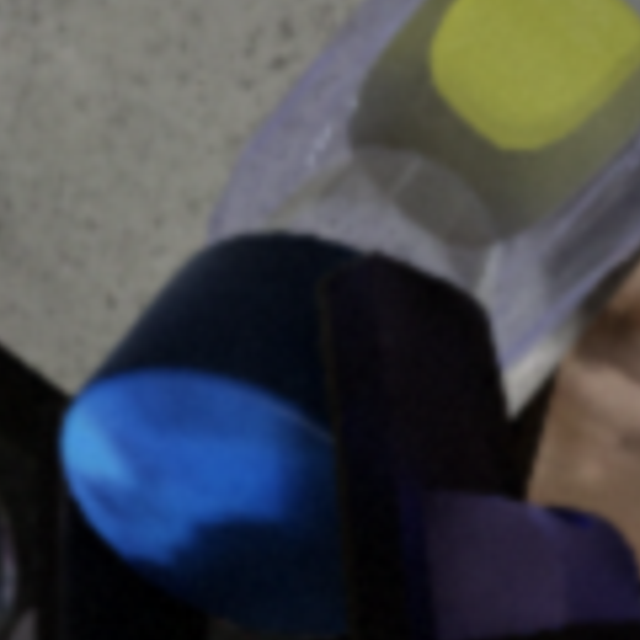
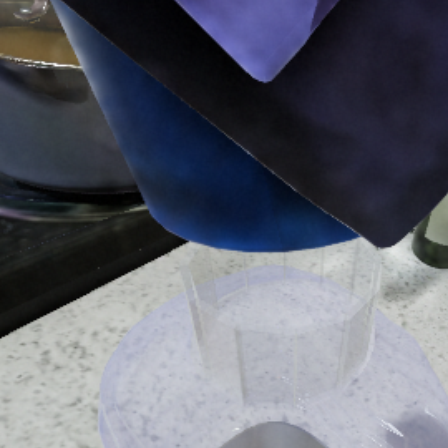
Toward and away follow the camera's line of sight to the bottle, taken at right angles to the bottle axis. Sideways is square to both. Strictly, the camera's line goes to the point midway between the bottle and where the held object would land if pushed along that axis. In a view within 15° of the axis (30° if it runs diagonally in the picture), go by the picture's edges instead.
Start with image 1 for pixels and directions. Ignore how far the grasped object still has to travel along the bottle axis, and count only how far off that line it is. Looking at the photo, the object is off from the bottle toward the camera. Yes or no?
Yes
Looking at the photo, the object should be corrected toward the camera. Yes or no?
No
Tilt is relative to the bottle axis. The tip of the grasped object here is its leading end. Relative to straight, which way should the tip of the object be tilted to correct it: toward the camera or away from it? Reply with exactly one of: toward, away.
away
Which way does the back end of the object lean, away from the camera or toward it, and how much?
Away from the camera, 10 degrees.
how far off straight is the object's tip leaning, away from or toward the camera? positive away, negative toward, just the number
-10°
